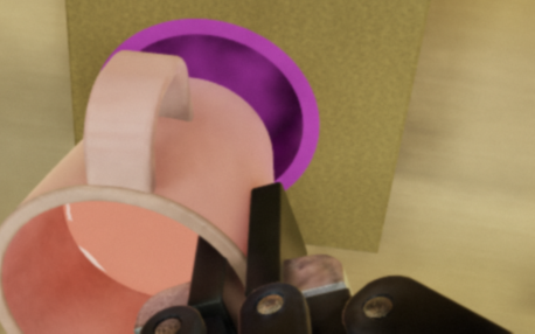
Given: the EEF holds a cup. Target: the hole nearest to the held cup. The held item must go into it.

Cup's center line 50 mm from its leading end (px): (144, 259)
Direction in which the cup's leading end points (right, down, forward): [0.17, -0.47, 0.86]
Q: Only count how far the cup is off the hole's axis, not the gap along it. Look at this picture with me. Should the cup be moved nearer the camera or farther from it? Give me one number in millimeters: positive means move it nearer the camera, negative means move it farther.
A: +5.5 mm
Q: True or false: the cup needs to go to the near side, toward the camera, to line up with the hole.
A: True
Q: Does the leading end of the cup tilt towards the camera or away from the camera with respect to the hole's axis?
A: Away
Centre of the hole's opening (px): (204, 122)
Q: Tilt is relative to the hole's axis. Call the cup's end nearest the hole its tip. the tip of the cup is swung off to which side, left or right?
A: right
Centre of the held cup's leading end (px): (193, 147)
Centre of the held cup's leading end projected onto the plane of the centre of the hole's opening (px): (196, 136)
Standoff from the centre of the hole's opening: 5.6 mm
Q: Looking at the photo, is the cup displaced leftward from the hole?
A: Yes
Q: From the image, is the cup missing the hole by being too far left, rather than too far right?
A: Yes
